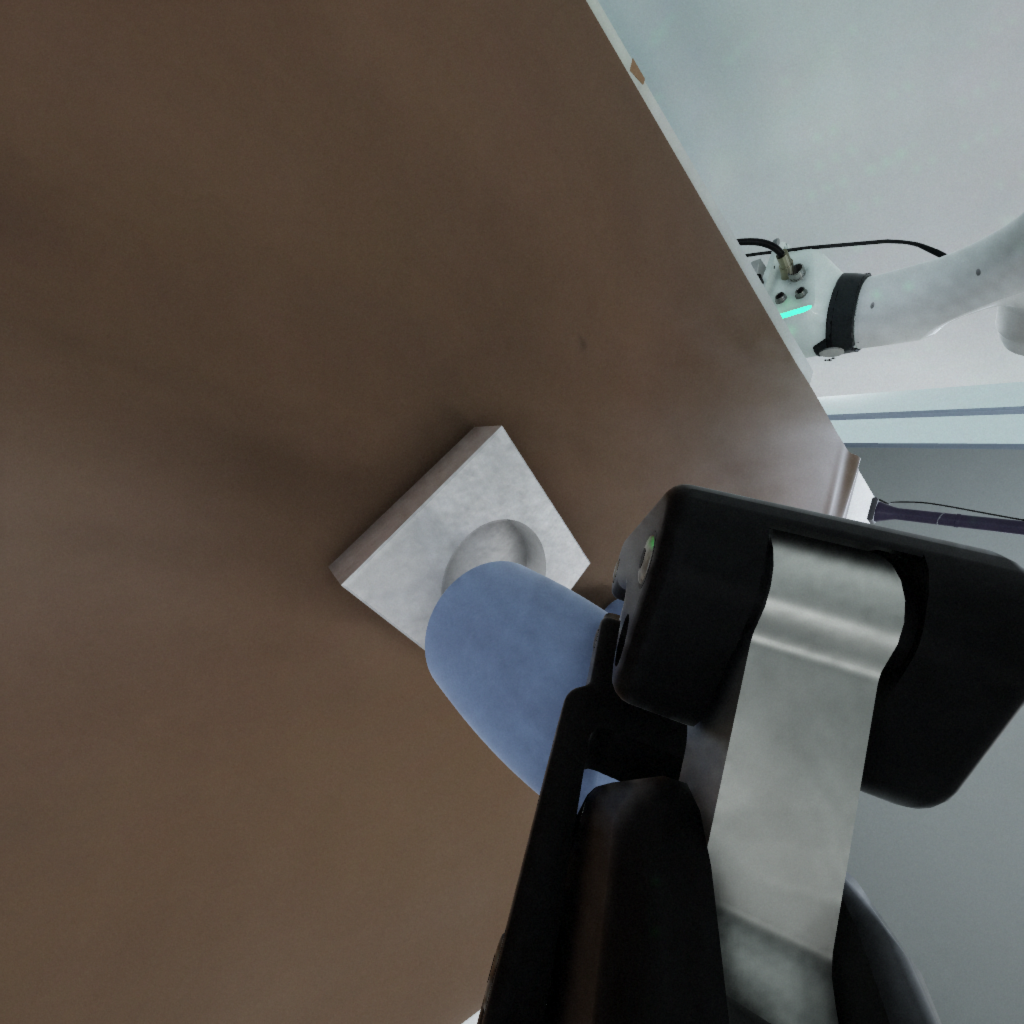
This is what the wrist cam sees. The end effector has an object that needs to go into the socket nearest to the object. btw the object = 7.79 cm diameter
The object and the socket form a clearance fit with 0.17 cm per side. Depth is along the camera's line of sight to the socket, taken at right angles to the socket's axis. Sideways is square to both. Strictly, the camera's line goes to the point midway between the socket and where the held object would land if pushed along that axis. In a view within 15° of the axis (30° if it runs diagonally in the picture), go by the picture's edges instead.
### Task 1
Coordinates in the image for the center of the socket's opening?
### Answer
(498, 581)

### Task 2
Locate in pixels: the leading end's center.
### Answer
(493, 630)

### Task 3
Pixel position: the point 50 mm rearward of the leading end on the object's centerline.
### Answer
(547, 673)

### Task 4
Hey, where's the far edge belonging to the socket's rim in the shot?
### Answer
(535, 606)

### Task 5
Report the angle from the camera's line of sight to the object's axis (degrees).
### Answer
36°

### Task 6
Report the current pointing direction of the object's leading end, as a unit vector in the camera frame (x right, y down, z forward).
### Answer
[-0.51, -0.09, 0.86]

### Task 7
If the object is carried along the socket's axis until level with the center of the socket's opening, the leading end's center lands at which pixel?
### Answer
(466, 610)

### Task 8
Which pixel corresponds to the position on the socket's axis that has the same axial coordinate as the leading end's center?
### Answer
(528, 596)

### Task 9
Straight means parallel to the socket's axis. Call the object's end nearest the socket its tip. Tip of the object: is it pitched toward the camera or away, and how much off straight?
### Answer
Away, 7°

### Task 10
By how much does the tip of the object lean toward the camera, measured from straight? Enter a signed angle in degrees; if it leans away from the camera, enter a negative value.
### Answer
-7°

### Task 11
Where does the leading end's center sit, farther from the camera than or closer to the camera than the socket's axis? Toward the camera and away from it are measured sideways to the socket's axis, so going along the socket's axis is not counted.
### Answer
closer

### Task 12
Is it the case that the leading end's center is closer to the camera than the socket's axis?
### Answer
yes
